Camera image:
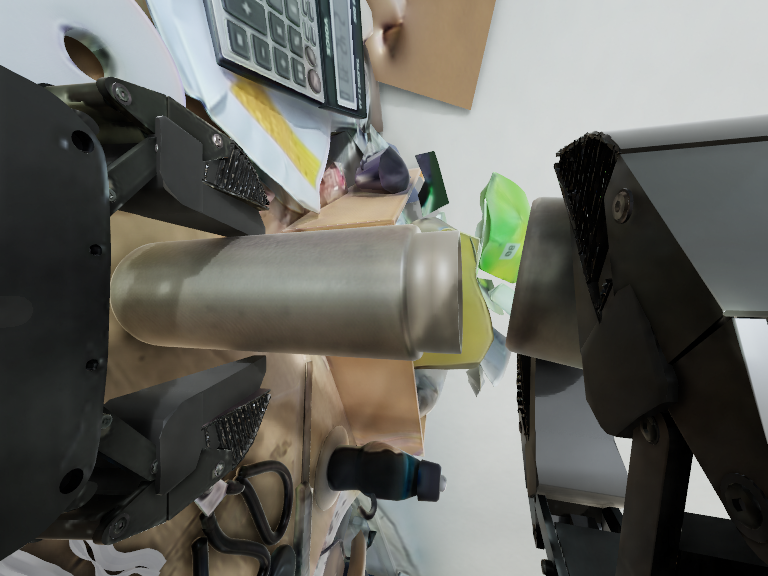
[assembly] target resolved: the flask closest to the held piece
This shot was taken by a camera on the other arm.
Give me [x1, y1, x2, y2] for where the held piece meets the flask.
[380, 160, 670, 450]
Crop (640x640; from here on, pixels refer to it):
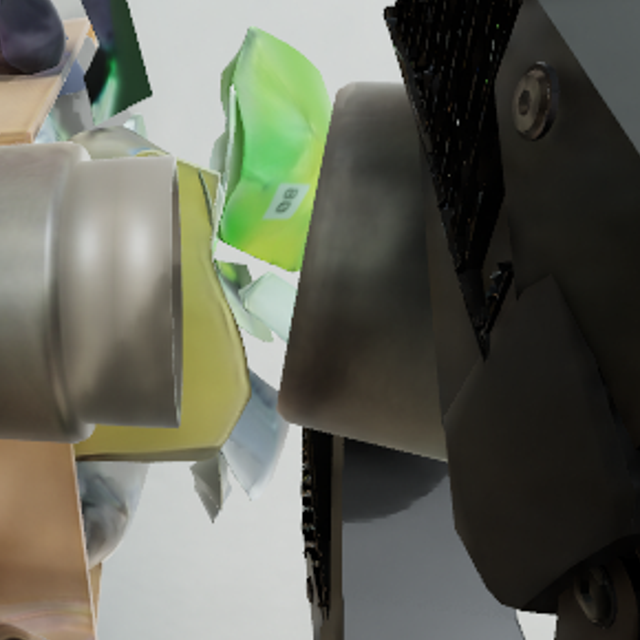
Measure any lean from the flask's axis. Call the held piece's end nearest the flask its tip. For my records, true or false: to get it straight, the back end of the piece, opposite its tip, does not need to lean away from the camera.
False
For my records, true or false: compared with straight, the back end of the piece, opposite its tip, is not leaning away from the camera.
True
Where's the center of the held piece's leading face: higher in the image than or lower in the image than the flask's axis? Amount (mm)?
7.1 mm higher
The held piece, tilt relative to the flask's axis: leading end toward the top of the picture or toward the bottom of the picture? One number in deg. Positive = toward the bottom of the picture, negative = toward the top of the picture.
-11
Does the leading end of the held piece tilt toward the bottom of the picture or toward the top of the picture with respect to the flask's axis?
up
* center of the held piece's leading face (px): [306, 254]
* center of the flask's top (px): [178, 293]
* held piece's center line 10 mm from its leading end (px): [367, 263]
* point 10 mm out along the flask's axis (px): [231, 293]
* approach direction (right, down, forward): [-0.96, 0.02, 0.29]
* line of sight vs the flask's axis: 88°
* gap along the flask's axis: 23.3 mm
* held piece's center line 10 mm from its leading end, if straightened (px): [366, 252]
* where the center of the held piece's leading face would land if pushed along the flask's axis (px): [177, 257]
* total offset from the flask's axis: 7.3 mm
